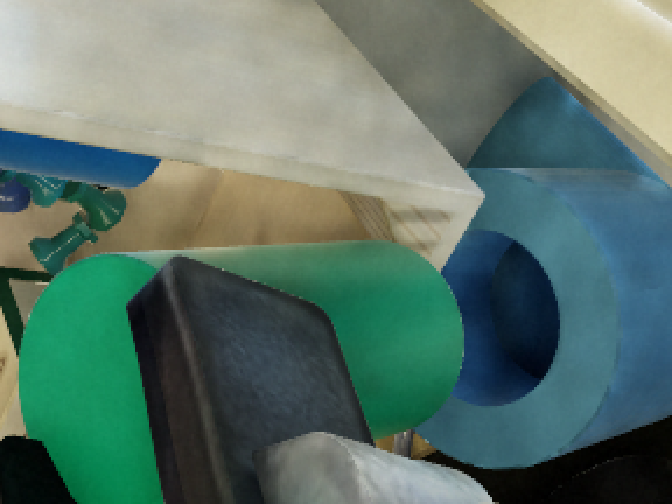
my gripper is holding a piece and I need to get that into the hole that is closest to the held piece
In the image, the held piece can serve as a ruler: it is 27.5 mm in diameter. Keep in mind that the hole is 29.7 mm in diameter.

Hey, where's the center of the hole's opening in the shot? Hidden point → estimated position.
[480, 317]

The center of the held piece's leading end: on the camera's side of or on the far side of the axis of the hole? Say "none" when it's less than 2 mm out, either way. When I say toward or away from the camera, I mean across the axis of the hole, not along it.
Camera's side

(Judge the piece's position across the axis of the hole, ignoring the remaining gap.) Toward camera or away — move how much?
5.8 mm away from the camera.

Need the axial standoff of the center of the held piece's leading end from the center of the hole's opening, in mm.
36.3

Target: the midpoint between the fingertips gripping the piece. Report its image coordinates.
[139, 390]

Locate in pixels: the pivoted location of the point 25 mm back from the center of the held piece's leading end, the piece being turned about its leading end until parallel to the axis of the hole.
[261, 354]

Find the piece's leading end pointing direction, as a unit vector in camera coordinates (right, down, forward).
[0.55, 0.03, 0.83]

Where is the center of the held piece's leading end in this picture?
[379, 335]

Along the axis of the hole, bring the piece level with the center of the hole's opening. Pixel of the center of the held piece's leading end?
[510, 314]

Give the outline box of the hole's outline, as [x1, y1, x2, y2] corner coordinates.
[408, 229, 559, 406]

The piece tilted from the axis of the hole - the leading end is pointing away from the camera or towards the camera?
Away
